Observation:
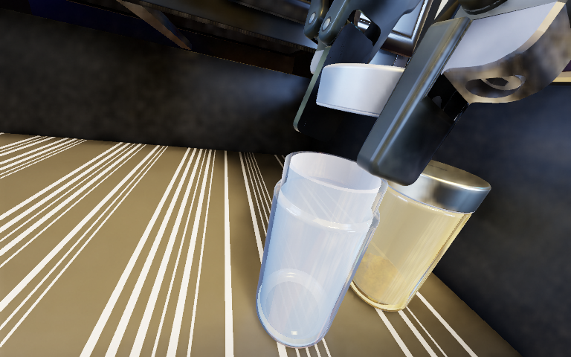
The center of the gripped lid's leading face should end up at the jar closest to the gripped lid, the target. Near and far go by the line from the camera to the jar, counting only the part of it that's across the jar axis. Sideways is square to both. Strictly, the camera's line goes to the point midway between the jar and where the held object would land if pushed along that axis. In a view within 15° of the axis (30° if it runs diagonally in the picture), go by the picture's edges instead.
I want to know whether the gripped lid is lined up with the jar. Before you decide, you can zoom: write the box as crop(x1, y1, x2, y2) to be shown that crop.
crop(260, 40, 500, 280)
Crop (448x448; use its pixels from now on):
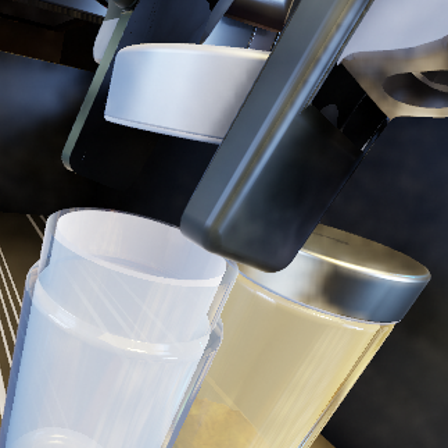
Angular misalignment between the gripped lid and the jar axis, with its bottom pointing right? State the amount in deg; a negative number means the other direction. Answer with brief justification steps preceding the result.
Bottom at [207, 136]
10 mm back along its center line: [225, 84]
If it were straight, that would be at [226, 84]
The difference has a component of 1.1 px left
At about 5.36 px/mm, that's 1.1 / 5.36 = 0.2 mm
Its top leans asin(0.2 / 10) = 1° that way, so its bottom points right
So: 1
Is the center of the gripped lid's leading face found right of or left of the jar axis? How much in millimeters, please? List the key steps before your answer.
Bottom at [207, 136], jar at [124, 286]
Gap along the axis ≈ 32.8 mm
Pushed straight on, it lands at [160, 274]
Its miss has a component of 30.1 px right
Scale that way ≈ 4.43 px/mm
Offset = 30.1 / 4.43 = 6.8 mm
So: right, 6.8 mm
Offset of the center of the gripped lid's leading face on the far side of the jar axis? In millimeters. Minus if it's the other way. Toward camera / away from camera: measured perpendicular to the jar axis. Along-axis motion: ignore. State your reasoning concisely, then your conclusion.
Bottom at [207, 136], jar at [124, 286]
Gap along the axis ≈ 32.8 mm
Pushed straight on, it lands at [160, 274]
Its miss has a component of 22.2 px away from the camera
Scale that way ≈ 1.72 px/mm
Offset = 22.2 / 1.72 = 12.9 mm
So: 12.9
